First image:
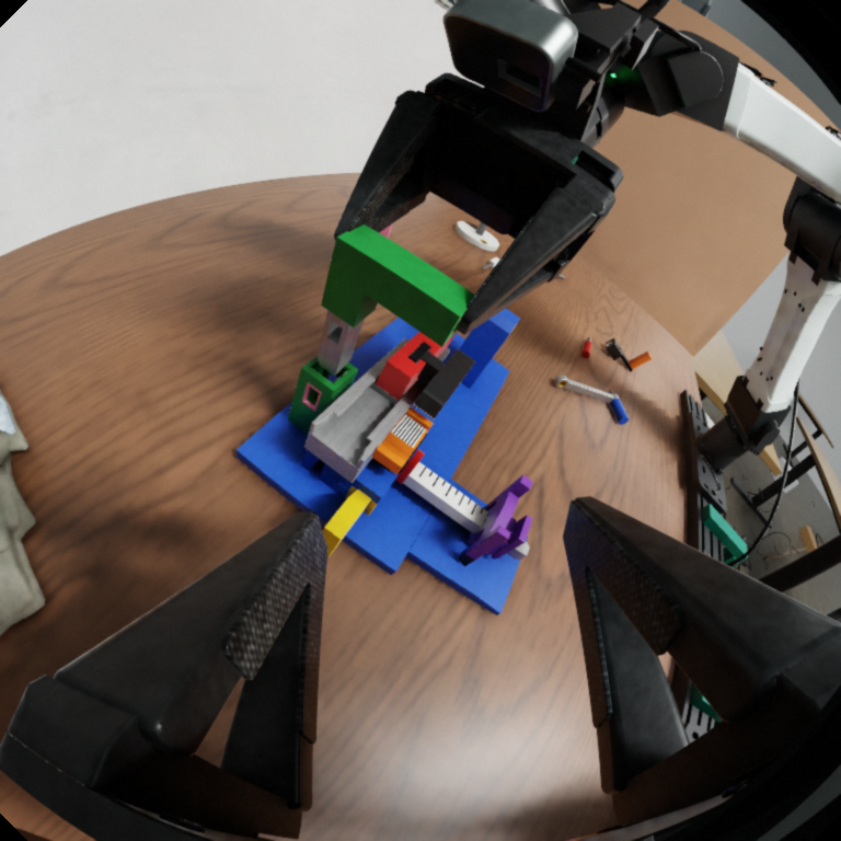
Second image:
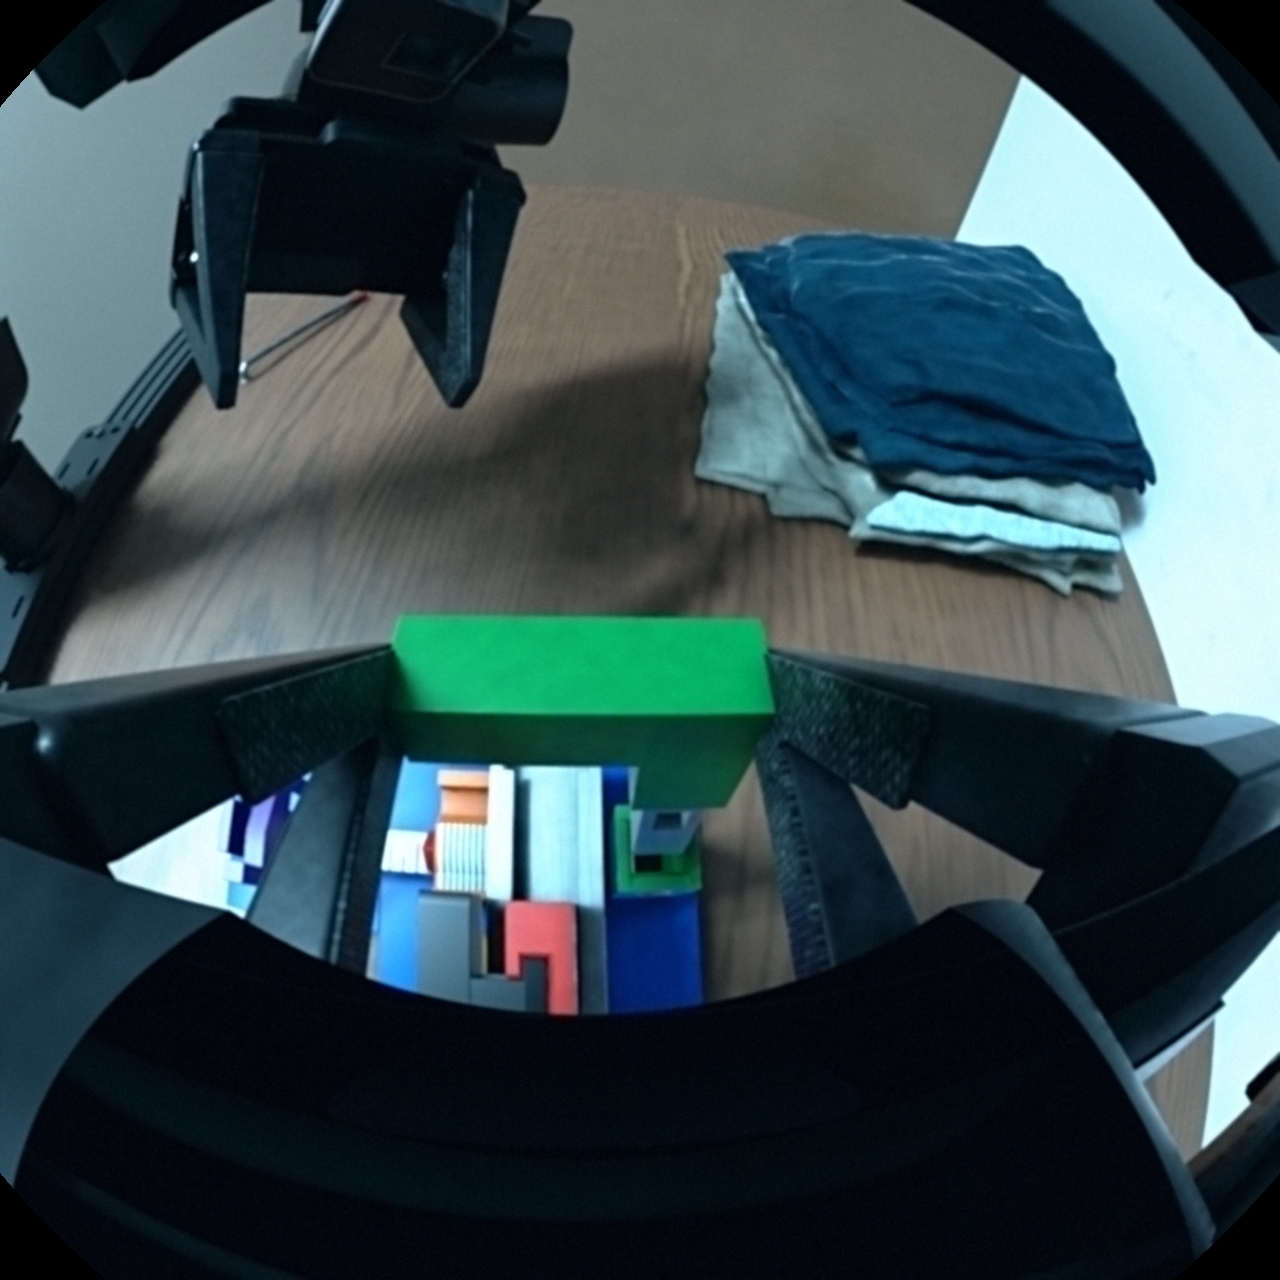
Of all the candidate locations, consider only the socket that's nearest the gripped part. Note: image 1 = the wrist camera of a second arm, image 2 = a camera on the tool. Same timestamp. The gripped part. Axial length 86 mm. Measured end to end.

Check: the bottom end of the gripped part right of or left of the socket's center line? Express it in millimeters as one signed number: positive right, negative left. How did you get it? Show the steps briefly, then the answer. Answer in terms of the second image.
Leading end at [654, 836], socket at [658, 847]
Gap along the axis ≈ 5.6 mm
Pushed straight in, it lands at [652, 838]
Its miss has a component of 5.8 px left
Scale that way ≈ 3.41 px/mm
Offset = 5.8 / 3.41 = 1.7 mm
Answer: -1.7
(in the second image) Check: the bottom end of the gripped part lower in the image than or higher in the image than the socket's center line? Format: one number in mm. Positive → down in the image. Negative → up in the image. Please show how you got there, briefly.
Leading end at [654, 836], socket at [658, 847]
Gap along the axis ≈ 5.6 mm
Pushed straight in, it lands at [652, 838]
Its miss has a component of 8.6 px up in the image
Scale that way ≈ 3.33 px/mm
Offset = 8.6 / 3.33 = 2.6 mm
Answer: -2.6
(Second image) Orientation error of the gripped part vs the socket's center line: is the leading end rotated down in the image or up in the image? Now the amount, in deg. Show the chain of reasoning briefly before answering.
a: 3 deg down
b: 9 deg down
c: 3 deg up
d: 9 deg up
Leading end at [654, 836]
50 mm back along its center line: [678, 762]
If it were straight, that would be at [682, 801]
The difference has a component of 39.1 px up in the image
At about 4.74 px/mm, that's 39.1 / 4.74 = 8.2 mm
Its back end leans asin(8.2 / 50) = 9° that way, so its leading end points down in the image
Answer: b
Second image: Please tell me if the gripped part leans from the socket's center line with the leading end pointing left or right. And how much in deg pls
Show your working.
Leading end at [654, 836]
50 mm back along its center line: [678, 762]
If it were straight, that would be at [682, 801]
The difference has a component of 2.8 px left
At about 4.86 px/mm, that's 2.8 / 4.86 = 0.6 mm
Its back end leans asin(0.6 / 50) = 1° that way, so its leading end points right
Answer: Right, 1 deg
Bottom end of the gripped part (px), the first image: [332, 365]
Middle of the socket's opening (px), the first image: [330, 368]
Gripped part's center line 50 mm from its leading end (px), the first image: [350, 301]
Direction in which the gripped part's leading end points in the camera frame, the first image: [-0.33, 0.49, 0.80]
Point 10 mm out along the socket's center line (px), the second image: [662, 843]
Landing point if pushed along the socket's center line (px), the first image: [330, 371]
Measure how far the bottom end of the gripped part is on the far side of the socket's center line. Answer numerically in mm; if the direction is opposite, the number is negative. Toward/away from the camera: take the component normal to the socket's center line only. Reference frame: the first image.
-3.1
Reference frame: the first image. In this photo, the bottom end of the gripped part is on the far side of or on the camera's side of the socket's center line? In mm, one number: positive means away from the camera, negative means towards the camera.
-3.1
